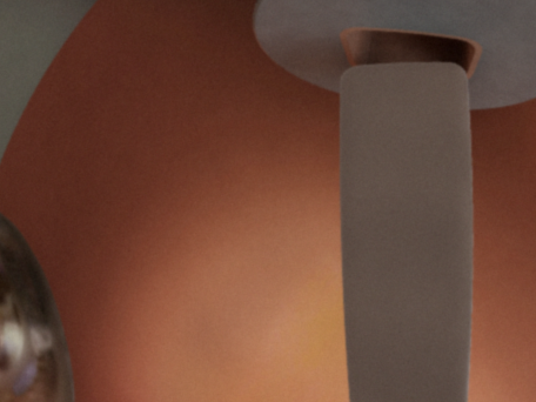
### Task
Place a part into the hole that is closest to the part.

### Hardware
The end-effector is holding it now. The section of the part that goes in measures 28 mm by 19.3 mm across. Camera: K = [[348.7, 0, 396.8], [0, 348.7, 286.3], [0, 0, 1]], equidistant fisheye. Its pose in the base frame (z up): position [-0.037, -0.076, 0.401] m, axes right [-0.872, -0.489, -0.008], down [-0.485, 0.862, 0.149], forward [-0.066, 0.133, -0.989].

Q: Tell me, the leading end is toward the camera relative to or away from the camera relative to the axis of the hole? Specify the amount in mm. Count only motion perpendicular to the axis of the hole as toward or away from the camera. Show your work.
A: Leading end at (404, 74), hole at (410, 55)
Gap along the axis ≈ 6.8 mm
Pushed straight in, it lands at (407, 51)
Its miss has a component of 3.6 px toward the camera
Scale that way ≈ 1.9 px/mm
Offset = 3.6 / 1.9 = 1.9 mm
=> toward, 1.9 mm

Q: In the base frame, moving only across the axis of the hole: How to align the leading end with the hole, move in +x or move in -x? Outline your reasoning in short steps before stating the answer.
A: Move right ≈ 0.8 mm, along [-0.93, -0.38, -0.04]
Move away from the camera ≈ 1.9 mm, along [0.04, 0.02, -1.00]
x: 0.8 × -0.93 + 1.9 × 0.04 = -0.7 mm
=> -x

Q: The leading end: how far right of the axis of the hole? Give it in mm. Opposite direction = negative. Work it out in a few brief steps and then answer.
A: Leading end at (404, 74), hole at (410, 55)
Gap along the axis ≈ 6.8 mm
Pushed straight in, it lands at (407, 51)
Its miss has a component of 3.5 px left
Scale that way ≈ 4.12 px/mm
Offset = 3.5 / 4.12 = 0.8 mm
=> -0.8

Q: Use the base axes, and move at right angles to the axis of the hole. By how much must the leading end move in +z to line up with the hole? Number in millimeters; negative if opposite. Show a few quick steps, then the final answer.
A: Move right ≈ 0.8 mm, along [-0.93, -0.38, -0.04]
Move away from the camera ≈ 1.9 mm, along [0.04, 0.02, -1.00]
z: 0.8 × -0.04 + 1.9 × -1.0 = -1.9 mm
=> -1.9

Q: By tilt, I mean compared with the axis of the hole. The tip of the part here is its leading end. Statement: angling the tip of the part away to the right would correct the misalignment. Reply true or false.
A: true

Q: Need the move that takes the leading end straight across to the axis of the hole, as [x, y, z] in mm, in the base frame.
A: [-0.7, -0.3, -2.0]

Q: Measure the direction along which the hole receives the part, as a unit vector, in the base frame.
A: [0.38, -0.93, 0.00]

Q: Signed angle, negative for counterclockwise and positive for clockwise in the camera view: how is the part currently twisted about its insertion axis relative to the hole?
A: -2°

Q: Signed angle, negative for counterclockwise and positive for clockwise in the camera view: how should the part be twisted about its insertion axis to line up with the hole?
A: 2°

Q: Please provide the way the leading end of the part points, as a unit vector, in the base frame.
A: [0.51, -0.86, 0.02]
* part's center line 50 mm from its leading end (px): (408, 284)
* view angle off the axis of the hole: 61°
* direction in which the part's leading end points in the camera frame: [-0.02, -0.99, -0.16]
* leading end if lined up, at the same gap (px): (407, 78)
